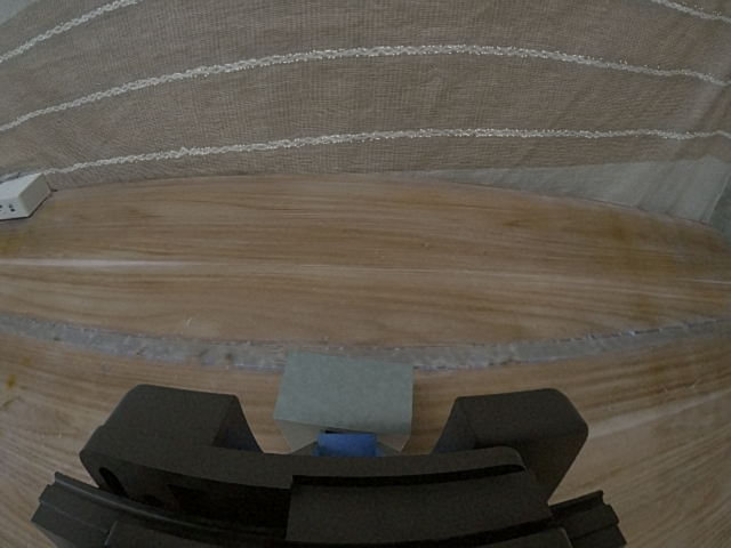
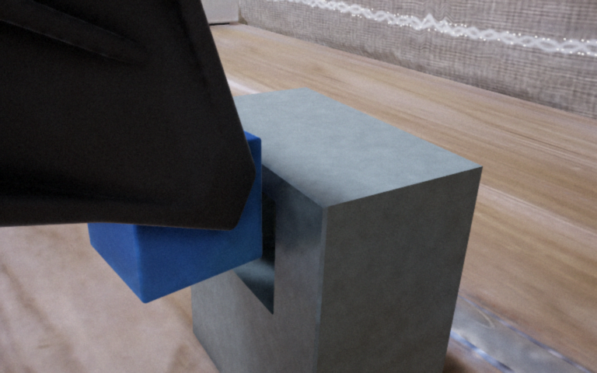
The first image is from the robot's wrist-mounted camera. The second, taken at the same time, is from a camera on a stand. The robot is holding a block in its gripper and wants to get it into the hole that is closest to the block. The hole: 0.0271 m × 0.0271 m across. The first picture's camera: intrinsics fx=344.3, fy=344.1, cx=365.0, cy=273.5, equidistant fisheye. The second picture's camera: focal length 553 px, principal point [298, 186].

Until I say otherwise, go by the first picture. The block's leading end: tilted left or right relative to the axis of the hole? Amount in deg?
Left, 7 degrees

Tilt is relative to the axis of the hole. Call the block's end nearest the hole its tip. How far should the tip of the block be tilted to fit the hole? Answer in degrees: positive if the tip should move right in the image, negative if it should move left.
+7°

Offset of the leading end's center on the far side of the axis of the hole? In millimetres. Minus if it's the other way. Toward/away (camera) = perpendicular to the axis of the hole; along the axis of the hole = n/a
-14.1

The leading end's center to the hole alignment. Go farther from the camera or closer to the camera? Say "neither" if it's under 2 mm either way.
Farther
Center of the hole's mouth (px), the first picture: [347, 440]
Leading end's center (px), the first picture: [347, 440]
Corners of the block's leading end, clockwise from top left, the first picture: [318, 432], [376, 433], [372, 446], [322, 446]
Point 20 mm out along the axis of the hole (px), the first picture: [342, 476]
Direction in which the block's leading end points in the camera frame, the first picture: [-0.02, -0.73, 0.68]
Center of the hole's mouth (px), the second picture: [244, 232]
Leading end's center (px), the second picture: [227, 178]
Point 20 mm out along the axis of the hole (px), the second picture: [156, 255]
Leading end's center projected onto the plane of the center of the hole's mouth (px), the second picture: [244, 175]
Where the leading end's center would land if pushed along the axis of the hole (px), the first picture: [348, 432]

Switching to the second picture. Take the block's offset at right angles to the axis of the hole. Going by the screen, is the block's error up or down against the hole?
The error is up on the screen.
